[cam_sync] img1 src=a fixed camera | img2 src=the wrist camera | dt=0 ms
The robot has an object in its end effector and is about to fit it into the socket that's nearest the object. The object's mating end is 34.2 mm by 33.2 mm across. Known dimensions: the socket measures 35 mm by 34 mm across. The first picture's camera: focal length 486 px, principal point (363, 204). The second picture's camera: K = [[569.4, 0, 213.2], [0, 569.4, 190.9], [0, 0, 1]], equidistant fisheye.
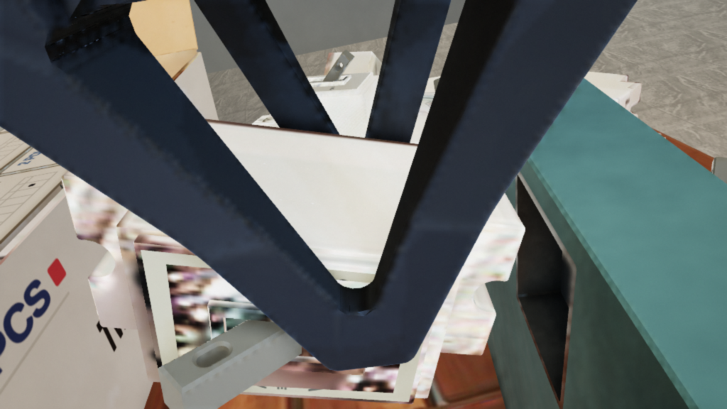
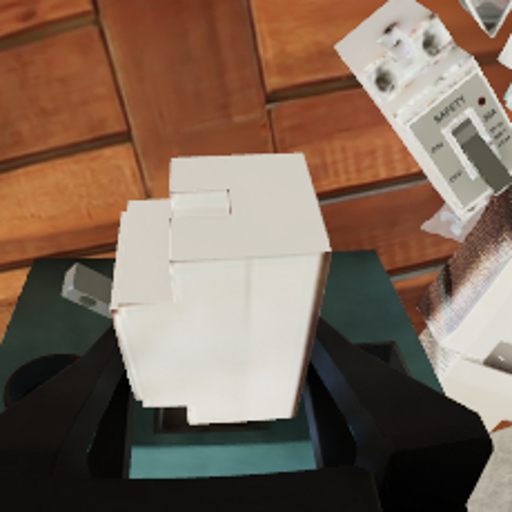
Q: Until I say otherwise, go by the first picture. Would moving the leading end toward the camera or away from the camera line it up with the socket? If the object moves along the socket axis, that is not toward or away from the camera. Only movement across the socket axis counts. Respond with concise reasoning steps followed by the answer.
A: The first picture: leading end at (485, 251), socket at (538, 284)
The second picture: leading end at (239, 376), socket at (209, 389)
Let g be the gap along the axis, d the offset away from the first picture's camera, and s the offset downward in the first picture
s ≈ -8.3 mm
In the first picture it looks 9.8 mm out along the axis: 0.97 g + 0.23 d + 0.01 s = 9.8
In the second picture it looks 9.6 mm across the axis (right is positive): 0.76 d - 0.65 s = 9.6
Solving: g = 8.9 mm, d = 5.5 mm
=> toward

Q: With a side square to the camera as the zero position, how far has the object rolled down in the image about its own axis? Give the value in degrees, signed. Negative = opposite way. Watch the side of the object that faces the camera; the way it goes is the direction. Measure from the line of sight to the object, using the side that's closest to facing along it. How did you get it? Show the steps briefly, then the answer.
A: Across its leading end, its midline runs from (468, 308) to (505, 184)
Square to the camera, that would run from (480, 328) to (490, 176)
So it's rolled about 34° down in the image
=> 34

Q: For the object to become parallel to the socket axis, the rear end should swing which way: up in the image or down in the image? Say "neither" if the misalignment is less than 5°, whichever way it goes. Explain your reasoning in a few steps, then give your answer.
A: Leading end at (485, 251)
50 mm back along its center line: (261, 231)
If it were straight, that would be at (269, 277)
The difference has a component of 42.9 px up in the image
At about 4.44 px/mm, that's 42.9 / 4.44 = 9.7 mm
Its rear end leans asin(9.7 / 50) = 11° that way, so its leading end points down in the image
=> down

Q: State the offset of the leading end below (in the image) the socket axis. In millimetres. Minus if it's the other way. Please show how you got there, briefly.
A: Leading end at (485, 251), socket at (538, 284)
Gap along the axis ≈ 8.9 mm
Pushed straight in, it lands at (525, 246)
Its miss has a component of 39.2 px up in the image
Scale that way ≈ 4.7 px/mm
Offset = 39.2 / 4.7 = 8.3 mm
=> -8.3

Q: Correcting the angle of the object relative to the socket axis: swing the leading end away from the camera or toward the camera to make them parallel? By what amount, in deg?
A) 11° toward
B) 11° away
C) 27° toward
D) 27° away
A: A
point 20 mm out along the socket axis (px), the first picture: (442, 295)
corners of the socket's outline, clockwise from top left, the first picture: (517, 173), (572, 268), (561, 408), (517, 293)
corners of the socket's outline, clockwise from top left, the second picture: (161, 355), (254, 353), (265, 426), (158, 429)
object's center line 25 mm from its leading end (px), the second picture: (239, 335)
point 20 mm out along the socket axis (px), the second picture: (208, 346)
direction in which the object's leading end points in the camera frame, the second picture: [0.03, 0.74, 0.68]
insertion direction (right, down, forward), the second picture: [0.01, 0.89, 0.45]
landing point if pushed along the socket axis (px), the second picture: (238, 394)

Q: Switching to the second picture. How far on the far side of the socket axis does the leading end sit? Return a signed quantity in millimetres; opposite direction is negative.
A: -2.4
